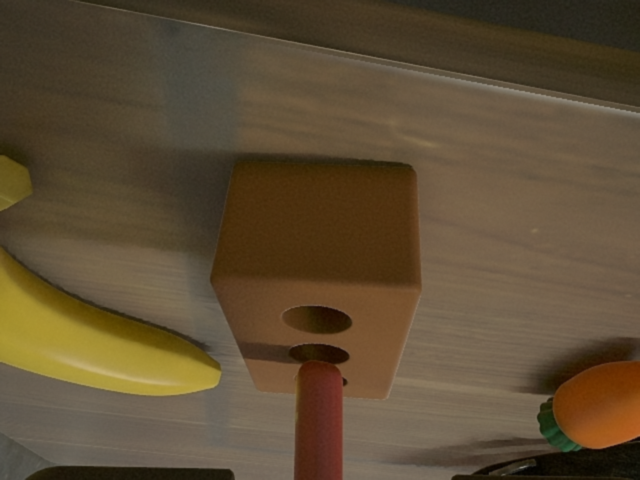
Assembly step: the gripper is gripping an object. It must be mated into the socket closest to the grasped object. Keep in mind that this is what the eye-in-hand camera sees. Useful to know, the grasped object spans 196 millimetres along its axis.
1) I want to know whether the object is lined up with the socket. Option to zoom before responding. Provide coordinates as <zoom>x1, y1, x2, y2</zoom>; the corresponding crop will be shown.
<zoom>210, 260, 430, 480</zoom>
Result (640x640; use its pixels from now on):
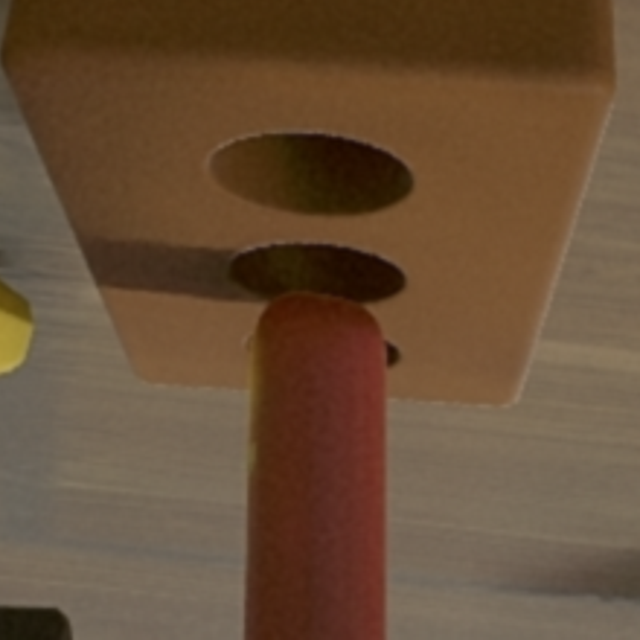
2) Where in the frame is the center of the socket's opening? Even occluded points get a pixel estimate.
(316, 276)
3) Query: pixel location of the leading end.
(318, 301)
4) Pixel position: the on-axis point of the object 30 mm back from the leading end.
(292, 580)
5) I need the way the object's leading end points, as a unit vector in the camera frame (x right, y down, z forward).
[0.09, -0.80, 0.59]
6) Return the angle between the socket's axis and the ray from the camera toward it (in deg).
70 deg
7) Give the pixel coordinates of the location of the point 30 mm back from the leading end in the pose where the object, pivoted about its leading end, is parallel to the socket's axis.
(298, 584)
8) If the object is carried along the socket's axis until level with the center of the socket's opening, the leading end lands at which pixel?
(319, 282)
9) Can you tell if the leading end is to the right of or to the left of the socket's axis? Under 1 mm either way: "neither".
neither
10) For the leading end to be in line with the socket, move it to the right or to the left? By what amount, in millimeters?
left, 0.5 mm
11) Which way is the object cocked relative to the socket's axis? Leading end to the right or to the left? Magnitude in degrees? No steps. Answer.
right, 1 deg
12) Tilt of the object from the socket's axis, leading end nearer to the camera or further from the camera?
further
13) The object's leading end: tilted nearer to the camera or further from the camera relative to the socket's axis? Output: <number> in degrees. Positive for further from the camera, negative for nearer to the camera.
+3
